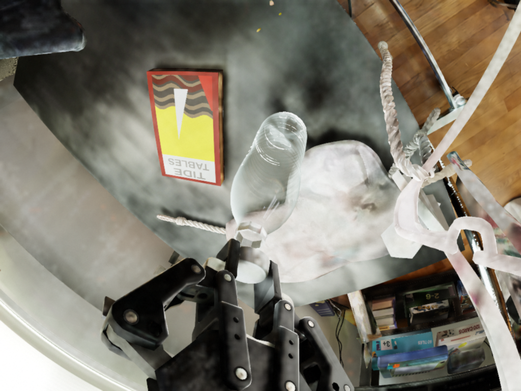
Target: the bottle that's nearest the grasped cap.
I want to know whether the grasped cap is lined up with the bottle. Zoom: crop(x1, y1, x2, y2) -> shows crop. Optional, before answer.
crop(200, 210, 300, 310)
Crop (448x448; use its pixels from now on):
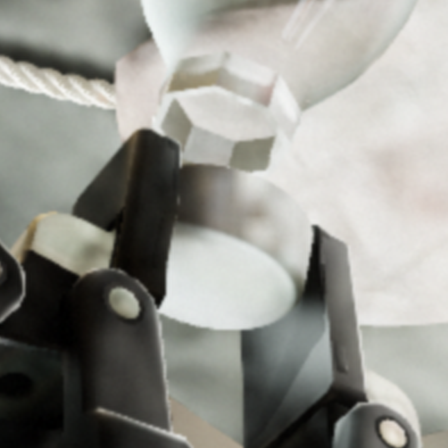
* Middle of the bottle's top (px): [220, 135]
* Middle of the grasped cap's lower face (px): [220, 221]
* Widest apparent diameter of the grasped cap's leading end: 185 px
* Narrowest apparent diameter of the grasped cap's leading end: 106 px
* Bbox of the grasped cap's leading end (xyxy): [130, 162, 312, 274]
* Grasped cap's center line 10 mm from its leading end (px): [208, 272]
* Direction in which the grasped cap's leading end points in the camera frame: [0.16, -0.63, 0.76]
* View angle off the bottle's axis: 51°
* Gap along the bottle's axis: 18.9 mm
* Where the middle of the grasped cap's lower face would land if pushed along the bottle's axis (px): [248, 135]
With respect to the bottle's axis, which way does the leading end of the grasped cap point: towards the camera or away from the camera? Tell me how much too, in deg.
0°
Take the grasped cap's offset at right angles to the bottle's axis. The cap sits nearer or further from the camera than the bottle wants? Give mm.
Nearer, 2.3 mm.
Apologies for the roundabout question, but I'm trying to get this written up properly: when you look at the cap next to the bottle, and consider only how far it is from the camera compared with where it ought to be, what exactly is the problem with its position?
It's too close to the camera
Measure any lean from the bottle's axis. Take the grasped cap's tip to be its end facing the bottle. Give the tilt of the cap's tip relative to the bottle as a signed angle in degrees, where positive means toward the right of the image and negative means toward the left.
-4°
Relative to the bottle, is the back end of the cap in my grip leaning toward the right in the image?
Yes
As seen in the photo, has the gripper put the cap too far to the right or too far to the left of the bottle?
It has put it too far to the right.
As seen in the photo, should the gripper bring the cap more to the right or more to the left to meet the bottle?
It should bring it more to the left.
